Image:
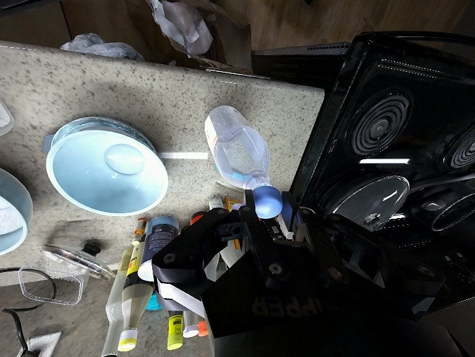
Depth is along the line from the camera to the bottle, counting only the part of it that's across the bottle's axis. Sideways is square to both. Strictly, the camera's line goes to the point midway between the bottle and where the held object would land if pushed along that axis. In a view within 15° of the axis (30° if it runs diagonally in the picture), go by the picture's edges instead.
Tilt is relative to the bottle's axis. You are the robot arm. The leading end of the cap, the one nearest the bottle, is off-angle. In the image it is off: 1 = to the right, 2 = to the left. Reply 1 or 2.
1
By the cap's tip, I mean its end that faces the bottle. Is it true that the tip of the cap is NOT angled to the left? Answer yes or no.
yes
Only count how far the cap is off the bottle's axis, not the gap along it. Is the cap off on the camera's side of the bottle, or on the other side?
the camera's side
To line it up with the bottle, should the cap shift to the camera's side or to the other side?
the other side
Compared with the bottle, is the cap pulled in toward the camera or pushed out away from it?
Pulled in
